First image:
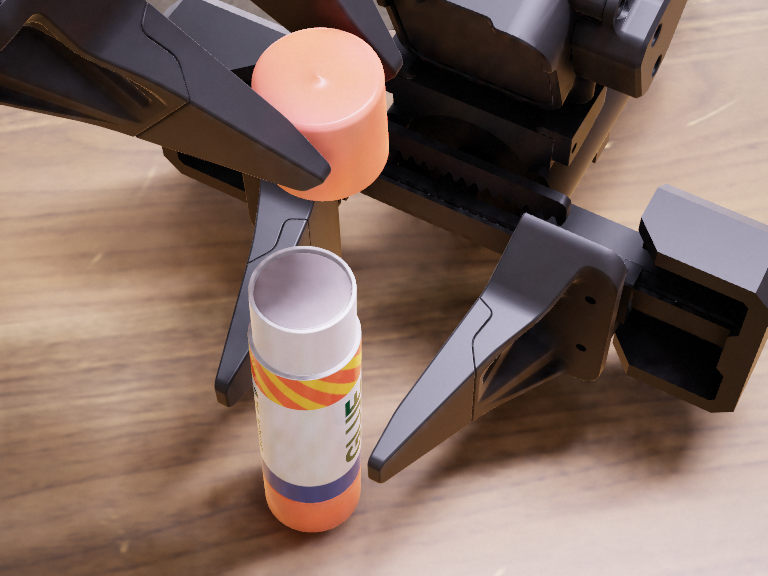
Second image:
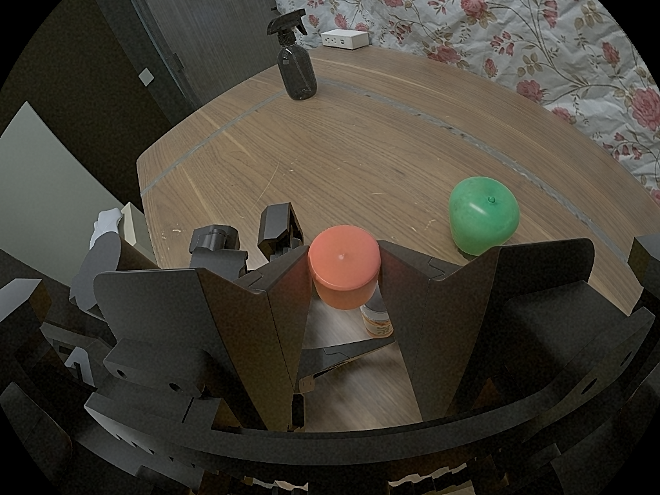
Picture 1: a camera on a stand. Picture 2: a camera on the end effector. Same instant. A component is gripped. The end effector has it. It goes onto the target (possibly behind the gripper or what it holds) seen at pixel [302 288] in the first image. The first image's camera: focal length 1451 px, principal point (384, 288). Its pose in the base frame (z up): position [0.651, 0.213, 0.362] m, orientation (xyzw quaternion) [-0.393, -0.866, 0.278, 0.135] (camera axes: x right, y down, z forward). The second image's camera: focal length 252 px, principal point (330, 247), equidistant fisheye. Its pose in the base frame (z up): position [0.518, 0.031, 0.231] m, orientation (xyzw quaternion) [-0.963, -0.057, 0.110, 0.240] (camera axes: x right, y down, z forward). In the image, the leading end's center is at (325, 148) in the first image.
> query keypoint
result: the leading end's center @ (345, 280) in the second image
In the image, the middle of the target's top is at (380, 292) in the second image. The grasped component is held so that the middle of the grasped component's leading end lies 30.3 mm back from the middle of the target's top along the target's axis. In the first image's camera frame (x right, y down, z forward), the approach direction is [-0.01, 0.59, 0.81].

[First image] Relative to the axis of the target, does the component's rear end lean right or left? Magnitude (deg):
left, 3°
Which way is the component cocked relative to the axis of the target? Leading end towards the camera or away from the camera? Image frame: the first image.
away
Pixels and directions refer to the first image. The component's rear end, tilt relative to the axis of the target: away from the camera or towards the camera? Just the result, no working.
towards
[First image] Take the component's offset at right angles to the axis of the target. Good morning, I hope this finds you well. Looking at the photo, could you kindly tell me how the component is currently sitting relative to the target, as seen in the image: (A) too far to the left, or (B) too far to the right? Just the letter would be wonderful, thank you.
B
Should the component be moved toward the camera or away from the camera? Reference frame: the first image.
toward the camera
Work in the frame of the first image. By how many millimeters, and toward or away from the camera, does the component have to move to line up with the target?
14.8 mm toward the camera.
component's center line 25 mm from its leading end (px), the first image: (317, 75)
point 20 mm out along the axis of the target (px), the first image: (299, 233)
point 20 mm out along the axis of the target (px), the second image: (380, 279)
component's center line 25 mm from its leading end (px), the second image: (344, 254)
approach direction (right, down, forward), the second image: [0.18, 0.47, 0.86]
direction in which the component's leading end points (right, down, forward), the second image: [0.08, 0.49, 0.87]
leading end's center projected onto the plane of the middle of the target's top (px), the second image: (352, 299)
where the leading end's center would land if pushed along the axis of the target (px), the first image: (327, 235)
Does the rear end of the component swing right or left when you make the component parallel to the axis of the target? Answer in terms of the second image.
left
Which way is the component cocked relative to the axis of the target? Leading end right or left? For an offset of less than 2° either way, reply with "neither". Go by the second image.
left
